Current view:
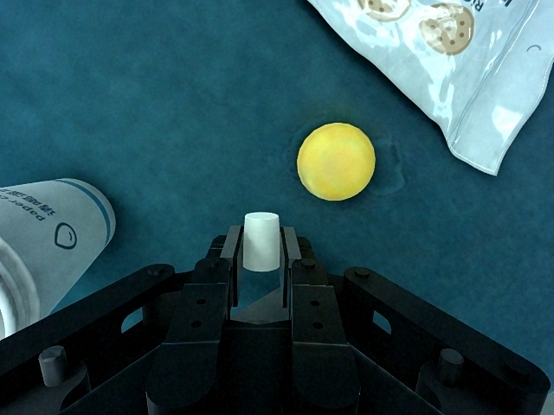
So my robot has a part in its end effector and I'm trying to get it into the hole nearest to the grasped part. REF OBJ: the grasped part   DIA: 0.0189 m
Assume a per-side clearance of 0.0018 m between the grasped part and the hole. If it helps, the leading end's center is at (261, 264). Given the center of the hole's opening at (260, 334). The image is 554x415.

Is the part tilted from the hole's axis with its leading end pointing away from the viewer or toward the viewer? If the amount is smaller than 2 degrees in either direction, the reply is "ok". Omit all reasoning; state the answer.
Toward
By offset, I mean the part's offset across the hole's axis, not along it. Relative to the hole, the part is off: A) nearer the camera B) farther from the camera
B
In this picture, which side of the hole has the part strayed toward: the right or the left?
It has strayed toward the left.
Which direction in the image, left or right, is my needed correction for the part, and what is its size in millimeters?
Right, 5.8 mm
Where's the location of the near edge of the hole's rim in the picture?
(258, 351)
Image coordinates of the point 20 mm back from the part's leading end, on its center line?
(261, 224)
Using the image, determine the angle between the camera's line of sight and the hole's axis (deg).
52 degrees
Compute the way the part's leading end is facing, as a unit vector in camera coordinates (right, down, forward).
[-0.02, 0.98, 0.19]
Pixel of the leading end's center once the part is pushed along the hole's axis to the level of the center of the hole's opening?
(252, 316)
